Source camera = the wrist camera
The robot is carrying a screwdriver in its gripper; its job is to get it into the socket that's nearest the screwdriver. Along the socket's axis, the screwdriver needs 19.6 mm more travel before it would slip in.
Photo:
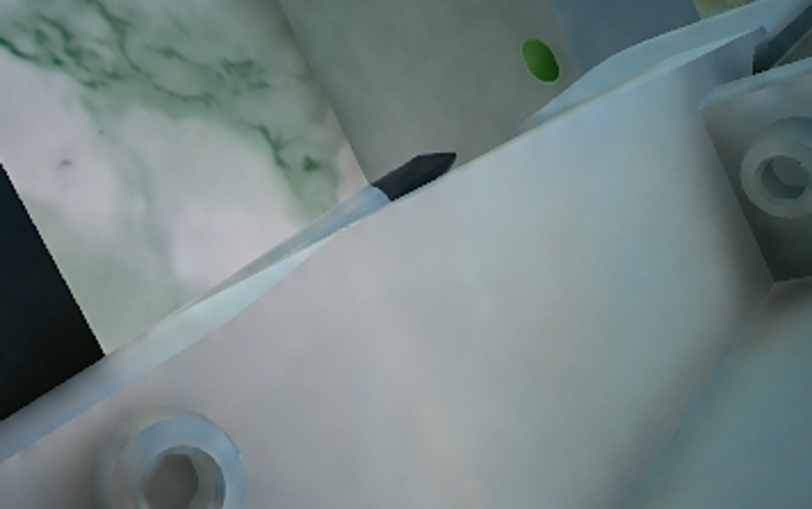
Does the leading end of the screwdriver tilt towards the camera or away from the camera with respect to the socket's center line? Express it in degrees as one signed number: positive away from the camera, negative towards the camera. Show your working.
If it were straight, the screwdriver would be seen about 61° from end-on
It's seen about 51° from end-on
Its rear end leans 61 - 51 = 10° towards the camera, so its leading end points away from the camera
So: 10
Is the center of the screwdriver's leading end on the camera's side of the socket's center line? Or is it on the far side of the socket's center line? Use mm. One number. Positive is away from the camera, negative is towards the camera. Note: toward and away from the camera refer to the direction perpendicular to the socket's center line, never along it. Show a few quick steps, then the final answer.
Leading end at (453, 155), socket at (540, 60)
Gap along the axis ≈ 19.6 mm
Pushed straight in, it lands at (559, 83)
Its miss has a component of 2.6 px towards the camera
Scale that way ≈ 4.19 px/mm
Offset = 2.6 / 4.19 = 0.6 mm
So: -0.6
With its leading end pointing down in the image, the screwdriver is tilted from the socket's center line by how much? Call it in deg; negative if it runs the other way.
1
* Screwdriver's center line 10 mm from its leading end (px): (403, 188)
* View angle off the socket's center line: 56°
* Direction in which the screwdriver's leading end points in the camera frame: [0.76, -0.48, 0.43]
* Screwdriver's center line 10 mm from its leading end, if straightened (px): (398, 193)
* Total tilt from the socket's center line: 10°
